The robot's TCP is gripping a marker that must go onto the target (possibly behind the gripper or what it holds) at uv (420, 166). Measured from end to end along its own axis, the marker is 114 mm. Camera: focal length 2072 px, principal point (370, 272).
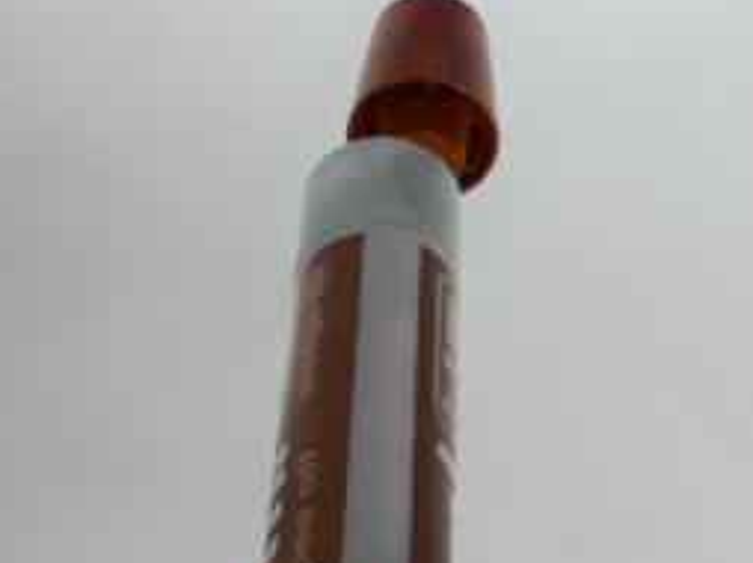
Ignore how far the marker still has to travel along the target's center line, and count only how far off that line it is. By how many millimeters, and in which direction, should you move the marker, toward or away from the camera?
3 mm away from the camera

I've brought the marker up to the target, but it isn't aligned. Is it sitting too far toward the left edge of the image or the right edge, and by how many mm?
The left edge, 4 mm

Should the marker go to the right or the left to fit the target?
It should go to the right.

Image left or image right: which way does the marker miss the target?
Image left
